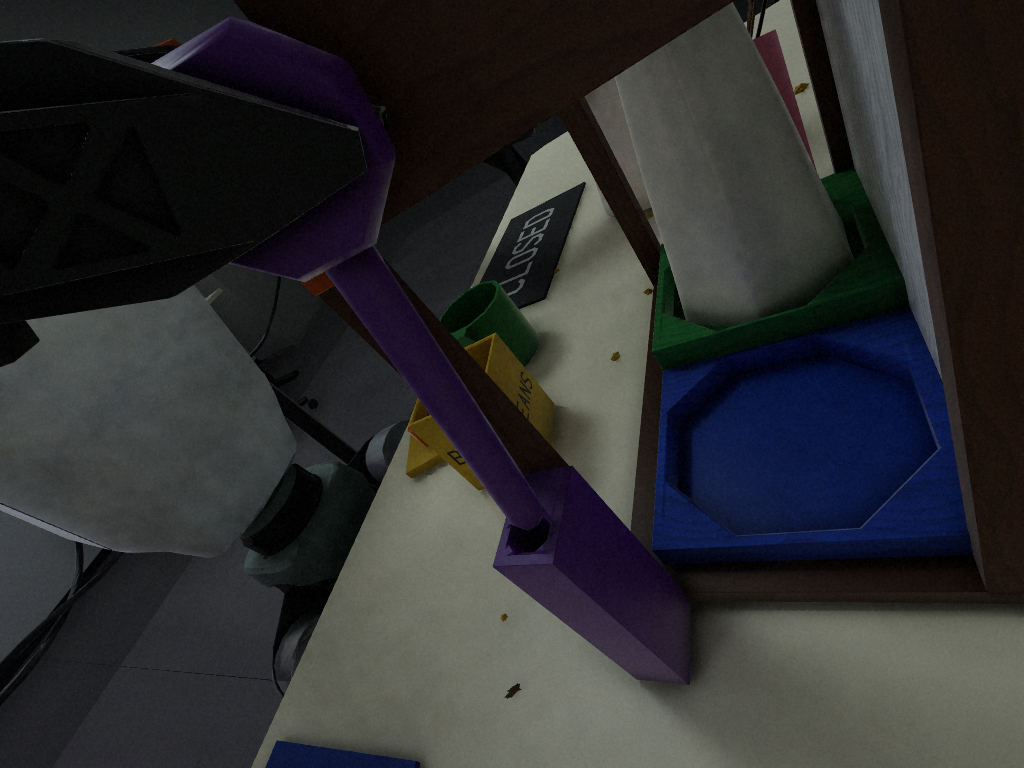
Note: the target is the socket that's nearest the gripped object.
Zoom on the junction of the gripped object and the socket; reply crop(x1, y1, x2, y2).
crop(440, 460, 620, 640)
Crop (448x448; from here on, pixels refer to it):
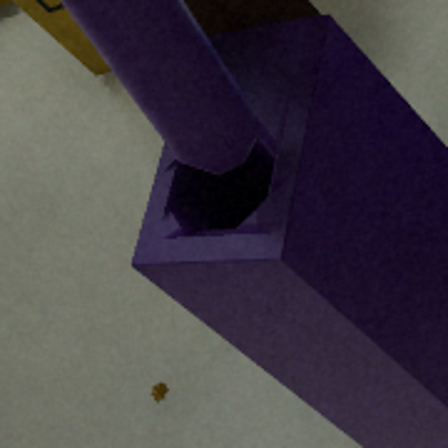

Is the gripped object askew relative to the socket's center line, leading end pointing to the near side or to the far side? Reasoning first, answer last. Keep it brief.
If it were straight, the gripped object would be seen about 46° from end-on
It's seen about 41° from end-on
Its back end leans 46 - 41 = 5° to the near side, so its leading end points to the far side
So: Far side

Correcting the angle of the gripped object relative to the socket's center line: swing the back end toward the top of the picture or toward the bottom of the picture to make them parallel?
Down

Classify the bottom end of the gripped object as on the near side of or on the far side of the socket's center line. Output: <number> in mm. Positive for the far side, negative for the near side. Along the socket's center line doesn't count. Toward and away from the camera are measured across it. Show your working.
Leading end at (224, 146), socket at (222, 176)
Gap along the axis ≈ 4.8 mm
Pushed straight in, it lands at (248, 168)
Its miss has a component of 14.9 px to the near side
Scale that way ≈ 6.58 px/mm
Offset = 14.9 / 6.58 = 2.3 mm
So: -2.3

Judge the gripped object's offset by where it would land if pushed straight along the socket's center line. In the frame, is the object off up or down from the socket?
up

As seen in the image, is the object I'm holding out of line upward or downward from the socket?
upward

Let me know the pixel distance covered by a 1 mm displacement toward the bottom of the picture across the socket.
9.2

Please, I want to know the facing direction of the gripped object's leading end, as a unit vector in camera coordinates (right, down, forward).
[0.41, 0.71, 0.57]

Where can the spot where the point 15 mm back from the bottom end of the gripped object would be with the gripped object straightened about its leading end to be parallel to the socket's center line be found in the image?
(144, 71)

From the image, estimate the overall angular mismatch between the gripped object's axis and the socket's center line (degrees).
10
